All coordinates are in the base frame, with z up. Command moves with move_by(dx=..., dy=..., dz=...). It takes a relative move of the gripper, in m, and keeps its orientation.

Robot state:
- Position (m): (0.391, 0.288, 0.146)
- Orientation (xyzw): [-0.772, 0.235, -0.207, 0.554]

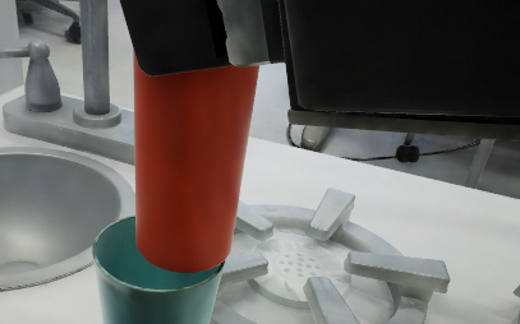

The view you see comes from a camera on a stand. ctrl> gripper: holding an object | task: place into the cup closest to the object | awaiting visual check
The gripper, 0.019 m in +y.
move_by(dx=0.000, dy=0.019, dz=0.000)
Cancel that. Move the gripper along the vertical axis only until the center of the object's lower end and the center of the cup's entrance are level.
move_by(dx=0.000, dy=0.000, dz=-0.002)
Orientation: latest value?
[-0.772, 0.235, -0.207, 0.554]
